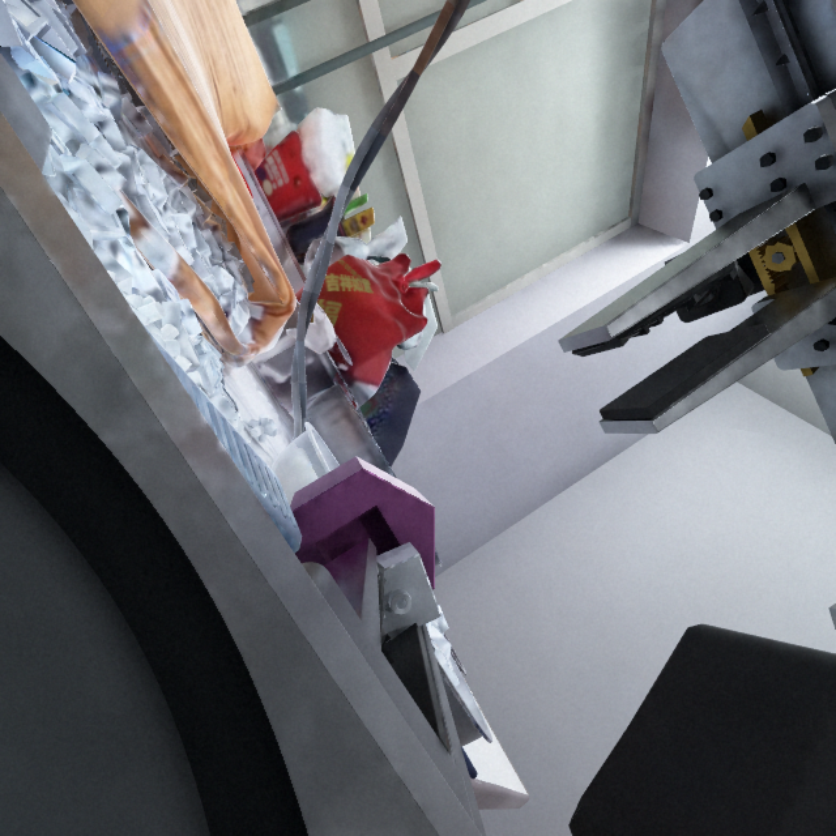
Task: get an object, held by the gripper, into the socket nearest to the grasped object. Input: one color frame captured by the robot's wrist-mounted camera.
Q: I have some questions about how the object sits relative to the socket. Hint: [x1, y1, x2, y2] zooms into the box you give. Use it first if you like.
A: [280, 450, 510, 680]
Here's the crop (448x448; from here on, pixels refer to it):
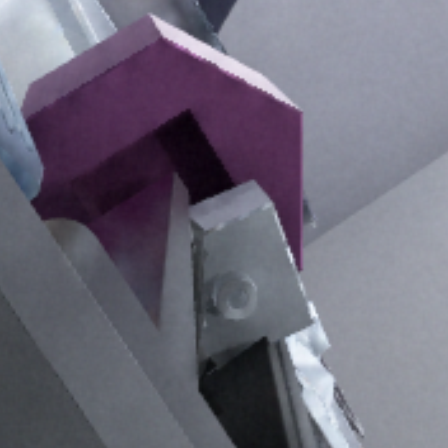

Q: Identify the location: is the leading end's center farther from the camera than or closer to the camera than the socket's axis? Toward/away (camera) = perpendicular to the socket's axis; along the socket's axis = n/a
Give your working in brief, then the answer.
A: Leading end at (217,258), socket at (164,201)
Gap along the axis ≈ 2.8 mm
Pushed straight in, it lands at (214,251)
Its miss has a component of 65.4 px farther from the camera
Scale that way ≈ 6.53 px/mm
Offset = 65.4 / 6.53 = 10.0 mm
Final answer: farther

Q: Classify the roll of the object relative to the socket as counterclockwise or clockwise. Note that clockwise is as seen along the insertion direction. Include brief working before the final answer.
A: Across its leading end, its midline runs from (160,284) to (273,234)
Matched to the socket, that would run from (164,294) to (268,224)
So it's rolled about 10° clockwise
Final answer: clockwise

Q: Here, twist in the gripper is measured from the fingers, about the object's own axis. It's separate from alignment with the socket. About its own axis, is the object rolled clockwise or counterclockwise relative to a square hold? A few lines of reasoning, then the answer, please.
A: Across its leading end, its midline runs from (160,284) to (273,234)
Square in the fingers, that would run from (165,295) to (267,223)
So it's rolled about 12° clockwise
Final answer: clockwise

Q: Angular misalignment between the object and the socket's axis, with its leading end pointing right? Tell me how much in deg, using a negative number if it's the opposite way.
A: -2

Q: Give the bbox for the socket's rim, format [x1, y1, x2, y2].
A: [68, 108, 255, 294]

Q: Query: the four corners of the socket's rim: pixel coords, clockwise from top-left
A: (68,182), (188,108), (255,219), (139,294)

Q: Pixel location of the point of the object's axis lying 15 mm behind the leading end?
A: (236,296)

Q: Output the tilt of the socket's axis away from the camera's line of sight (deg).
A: 18 deg
